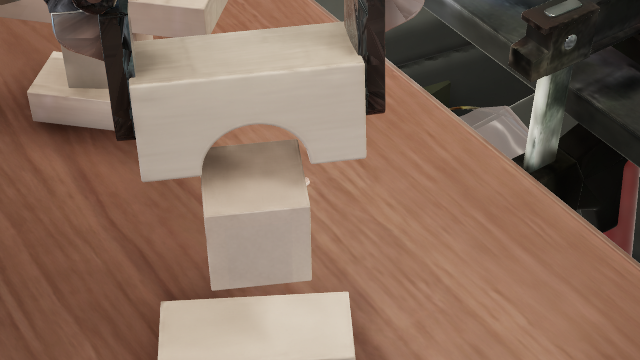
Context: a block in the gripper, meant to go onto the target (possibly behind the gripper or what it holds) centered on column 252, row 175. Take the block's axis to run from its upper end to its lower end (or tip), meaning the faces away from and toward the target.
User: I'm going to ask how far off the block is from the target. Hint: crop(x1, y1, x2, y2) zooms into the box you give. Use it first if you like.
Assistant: crop(50, 0, 410, 360)
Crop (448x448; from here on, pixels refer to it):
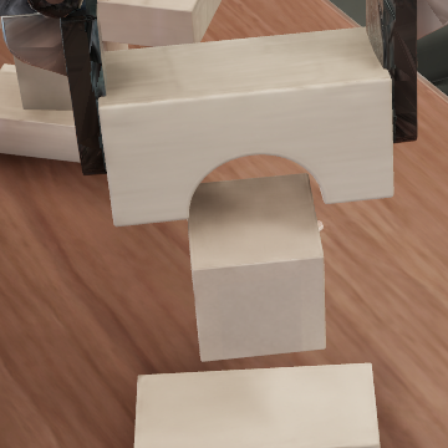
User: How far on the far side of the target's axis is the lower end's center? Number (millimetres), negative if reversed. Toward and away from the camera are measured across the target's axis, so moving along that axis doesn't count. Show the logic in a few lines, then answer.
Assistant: Lower end at (249, 181), target at (252, 218)
Gap along the axis ≈ 6.7 mm
Pushed straight on, it lands at (250, 204)
Its miss has a component of 13.8 px to the far side
Scale that way ≈ 2.86 px/mm
Offset = 13.8 / 2.86 = 4.8 mm
Answer: +4.8
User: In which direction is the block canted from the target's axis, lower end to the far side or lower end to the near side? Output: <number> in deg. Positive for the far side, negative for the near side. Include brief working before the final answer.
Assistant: If it were straight, the block would be seen about 51° from end-on
It's seen about 62° from end-on
Its upper end leans 62 - 51 = 11° to the far side, so its lower end points to the near side
Answer: -11
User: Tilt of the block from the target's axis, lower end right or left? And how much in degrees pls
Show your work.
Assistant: Lower end at (249, 181)
20 mm back along its center line: (243, 100)
If it were straight, that would be at (244, 109)
The difference has a component of 1.1 px left
At about 4.64 px/mm, that's 1.1 / 4.64 = 0.2 mm
Its upper end leans asin(0.2 / 20) = 1° that way, so its lower end points right
Answer: Right, 1°
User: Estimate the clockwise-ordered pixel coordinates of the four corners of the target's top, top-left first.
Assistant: (182, 182), (309, 170), (325, 256), (190, 270)
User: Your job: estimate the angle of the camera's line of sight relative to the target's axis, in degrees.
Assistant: 50°
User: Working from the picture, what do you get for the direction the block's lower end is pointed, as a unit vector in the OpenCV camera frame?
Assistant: [0.04, 0.86, 0.50]
